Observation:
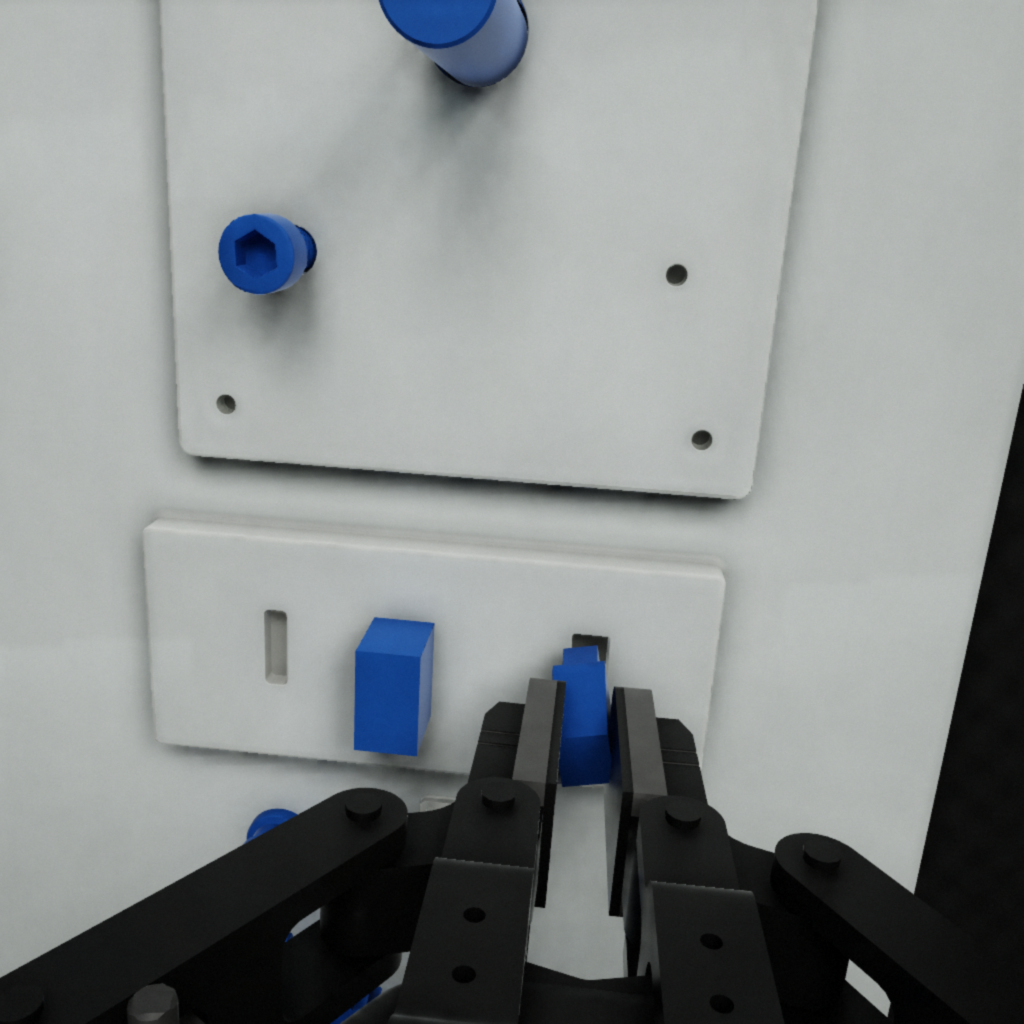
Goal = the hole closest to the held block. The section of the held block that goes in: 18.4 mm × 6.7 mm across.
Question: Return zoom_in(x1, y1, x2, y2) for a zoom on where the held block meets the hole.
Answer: zoom_in(510, 560, 750, 800)
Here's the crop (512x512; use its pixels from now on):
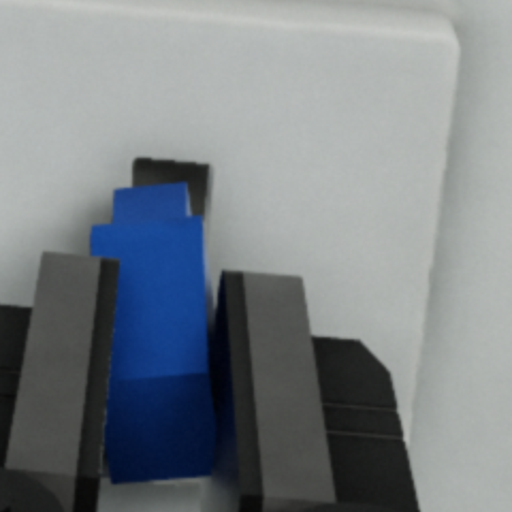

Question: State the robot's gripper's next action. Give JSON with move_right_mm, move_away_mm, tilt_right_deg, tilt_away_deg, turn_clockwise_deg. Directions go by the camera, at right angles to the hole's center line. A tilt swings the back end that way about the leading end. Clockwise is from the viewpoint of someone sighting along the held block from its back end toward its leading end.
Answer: {"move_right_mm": 0.2, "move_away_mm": -0.1, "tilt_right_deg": -1, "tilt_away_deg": -2, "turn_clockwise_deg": 10}

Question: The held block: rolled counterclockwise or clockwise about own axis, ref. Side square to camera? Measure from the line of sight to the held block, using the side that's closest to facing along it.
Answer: Counterclockwise

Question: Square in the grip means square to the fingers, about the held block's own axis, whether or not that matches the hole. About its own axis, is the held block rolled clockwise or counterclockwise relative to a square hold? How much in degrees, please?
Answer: 12° counterclockwise

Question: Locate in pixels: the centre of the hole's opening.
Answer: (166, 255)

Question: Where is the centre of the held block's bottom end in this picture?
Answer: (162, 274)

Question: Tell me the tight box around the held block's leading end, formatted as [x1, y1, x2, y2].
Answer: [113, 181, 210, 364]

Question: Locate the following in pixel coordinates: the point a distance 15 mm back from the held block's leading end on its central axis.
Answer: (160, 359)

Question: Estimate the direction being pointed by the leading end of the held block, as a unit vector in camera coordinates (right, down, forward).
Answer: [0.08, -0.32, 0.94]

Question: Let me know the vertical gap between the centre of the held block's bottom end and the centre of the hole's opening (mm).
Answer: 3.7

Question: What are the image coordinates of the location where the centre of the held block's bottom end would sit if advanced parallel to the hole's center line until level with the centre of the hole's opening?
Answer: (163, 256)

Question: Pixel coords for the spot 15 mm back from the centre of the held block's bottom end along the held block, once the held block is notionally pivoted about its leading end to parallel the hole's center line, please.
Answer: (159, 355)
